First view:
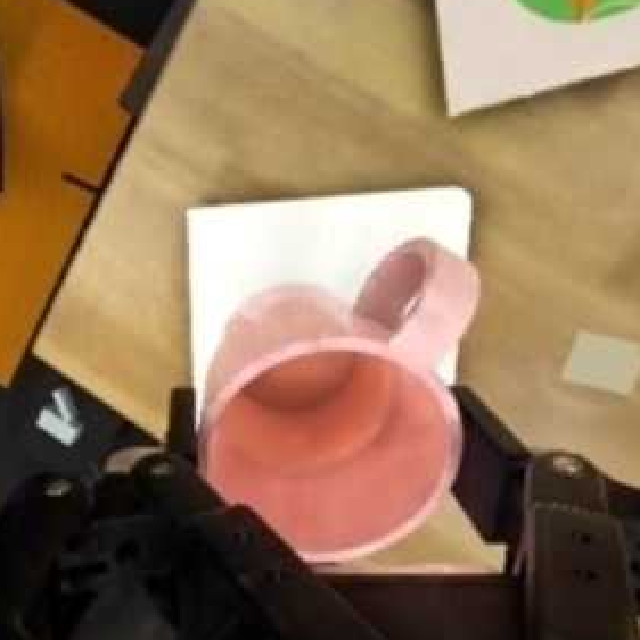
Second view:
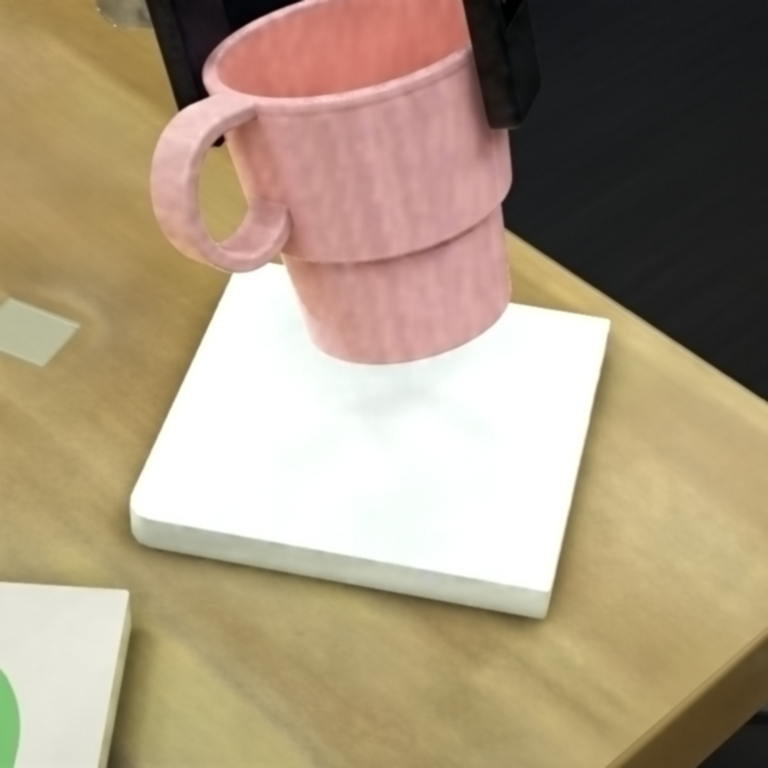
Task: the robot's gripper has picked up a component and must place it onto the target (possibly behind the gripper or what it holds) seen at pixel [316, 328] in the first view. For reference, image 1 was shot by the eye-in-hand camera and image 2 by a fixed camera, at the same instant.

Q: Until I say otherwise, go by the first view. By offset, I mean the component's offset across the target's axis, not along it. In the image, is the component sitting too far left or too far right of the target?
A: Left
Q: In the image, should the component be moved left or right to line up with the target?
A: Right
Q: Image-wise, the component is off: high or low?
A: Low
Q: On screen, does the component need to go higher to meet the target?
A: Yes
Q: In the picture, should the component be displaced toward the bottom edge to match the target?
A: No
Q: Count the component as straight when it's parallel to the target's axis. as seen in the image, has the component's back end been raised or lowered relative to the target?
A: it's been lowered.
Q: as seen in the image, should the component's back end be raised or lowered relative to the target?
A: it should be raised.
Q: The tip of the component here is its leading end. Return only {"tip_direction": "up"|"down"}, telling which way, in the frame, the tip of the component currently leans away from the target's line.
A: {"tip_direction": "up"}
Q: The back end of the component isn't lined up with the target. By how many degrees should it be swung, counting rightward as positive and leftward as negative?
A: -17.2°
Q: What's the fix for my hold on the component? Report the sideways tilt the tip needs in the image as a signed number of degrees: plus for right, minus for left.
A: 17.2°
